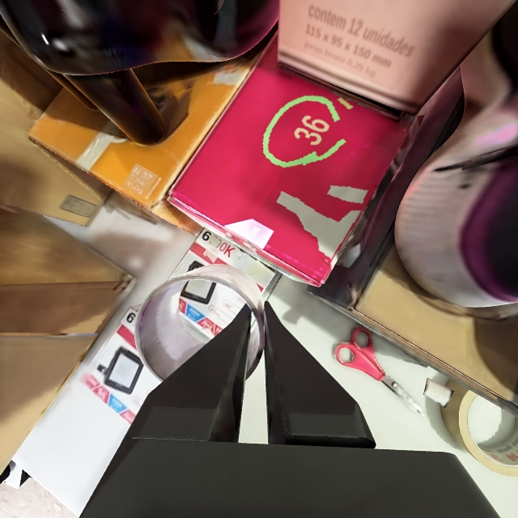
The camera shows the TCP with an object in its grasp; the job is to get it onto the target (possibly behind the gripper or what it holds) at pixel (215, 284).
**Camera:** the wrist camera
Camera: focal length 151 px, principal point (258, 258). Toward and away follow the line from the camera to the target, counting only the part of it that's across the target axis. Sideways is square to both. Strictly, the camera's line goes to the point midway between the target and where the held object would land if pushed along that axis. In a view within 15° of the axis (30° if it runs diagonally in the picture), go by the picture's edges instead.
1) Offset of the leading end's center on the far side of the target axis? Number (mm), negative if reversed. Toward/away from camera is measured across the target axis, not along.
-10.9
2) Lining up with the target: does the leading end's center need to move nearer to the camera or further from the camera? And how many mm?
10.9 mm further
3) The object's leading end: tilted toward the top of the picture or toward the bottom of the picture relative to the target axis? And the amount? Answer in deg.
11.8 deg up
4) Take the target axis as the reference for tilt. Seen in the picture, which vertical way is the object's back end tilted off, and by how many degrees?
Down, 11.8°
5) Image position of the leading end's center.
(219, 307)
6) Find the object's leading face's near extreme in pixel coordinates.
(261, 292)
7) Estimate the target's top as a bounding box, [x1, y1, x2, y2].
[153, 224, 277, 350]
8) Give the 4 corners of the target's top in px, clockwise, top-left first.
(204, 224), (277, 271), (226, 350), (153, 297)
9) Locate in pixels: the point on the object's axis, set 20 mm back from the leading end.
(211, 319)
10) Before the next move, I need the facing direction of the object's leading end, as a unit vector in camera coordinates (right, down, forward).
[0.02, -0.10, 0.99]
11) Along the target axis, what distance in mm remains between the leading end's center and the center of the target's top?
Can't tell exactly at this size: roughly 26 to 46 mm. A closer look would help.
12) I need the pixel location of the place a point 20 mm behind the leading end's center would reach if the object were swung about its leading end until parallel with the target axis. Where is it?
(211, 313)
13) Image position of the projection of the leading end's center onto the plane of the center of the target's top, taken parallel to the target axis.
(230, 300)
